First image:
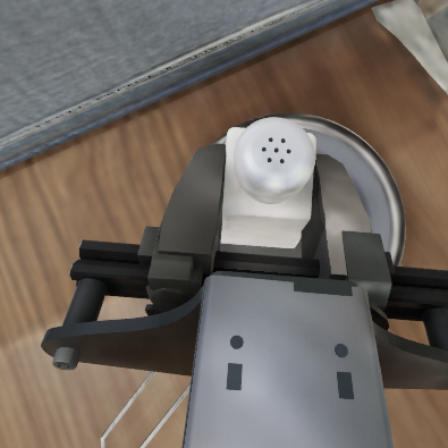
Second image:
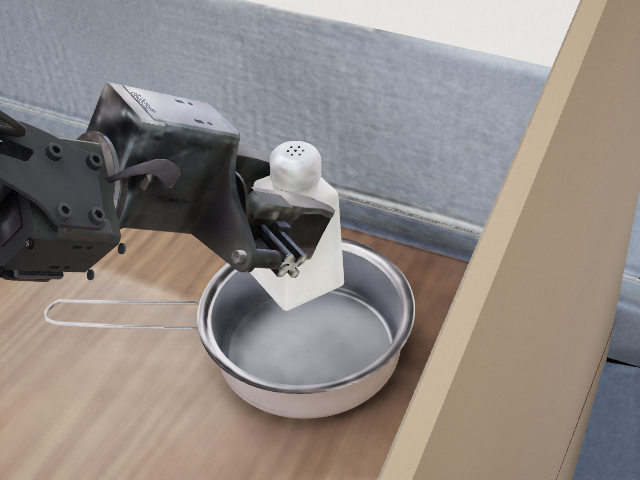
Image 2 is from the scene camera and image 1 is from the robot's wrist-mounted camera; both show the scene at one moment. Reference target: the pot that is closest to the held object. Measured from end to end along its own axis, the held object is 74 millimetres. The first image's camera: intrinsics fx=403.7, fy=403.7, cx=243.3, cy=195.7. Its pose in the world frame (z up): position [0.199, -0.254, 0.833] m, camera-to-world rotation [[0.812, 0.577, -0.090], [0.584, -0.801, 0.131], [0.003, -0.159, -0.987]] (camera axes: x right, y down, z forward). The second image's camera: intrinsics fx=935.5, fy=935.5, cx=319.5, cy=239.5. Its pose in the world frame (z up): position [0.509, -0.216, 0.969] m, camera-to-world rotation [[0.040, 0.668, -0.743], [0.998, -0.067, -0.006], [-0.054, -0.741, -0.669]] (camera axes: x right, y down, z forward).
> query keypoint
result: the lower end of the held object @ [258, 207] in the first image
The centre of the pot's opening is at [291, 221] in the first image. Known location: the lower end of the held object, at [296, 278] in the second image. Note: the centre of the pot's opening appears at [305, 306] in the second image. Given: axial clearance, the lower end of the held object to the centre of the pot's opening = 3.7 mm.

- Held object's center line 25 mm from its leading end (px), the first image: [262, 194]
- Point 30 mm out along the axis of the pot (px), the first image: [301, 213]
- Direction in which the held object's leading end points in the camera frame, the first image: [-0.02, 0.23, 0.97]
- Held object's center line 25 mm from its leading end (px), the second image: [295, 238]
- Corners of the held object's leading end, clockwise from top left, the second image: [247, 271], [306, 246], [345, 285], [284, 313]
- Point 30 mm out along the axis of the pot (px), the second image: [301, 259]
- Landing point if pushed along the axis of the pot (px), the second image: [296, 284]
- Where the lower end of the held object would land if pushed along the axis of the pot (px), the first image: [258, 208]
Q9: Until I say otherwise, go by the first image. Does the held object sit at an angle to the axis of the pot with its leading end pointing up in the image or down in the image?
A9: Down
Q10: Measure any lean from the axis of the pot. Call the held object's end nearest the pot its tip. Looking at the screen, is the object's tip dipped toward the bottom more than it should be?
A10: Yes
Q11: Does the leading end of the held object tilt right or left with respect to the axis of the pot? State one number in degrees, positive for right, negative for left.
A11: -1
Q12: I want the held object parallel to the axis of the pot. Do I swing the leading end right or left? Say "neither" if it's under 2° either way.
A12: neither
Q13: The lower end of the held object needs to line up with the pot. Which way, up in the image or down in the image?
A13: Down
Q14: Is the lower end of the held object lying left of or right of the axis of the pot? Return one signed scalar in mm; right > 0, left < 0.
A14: -15
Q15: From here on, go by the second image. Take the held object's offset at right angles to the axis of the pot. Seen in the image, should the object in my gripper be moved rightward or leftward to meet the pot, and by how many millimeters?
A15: Rightward, 3 mm
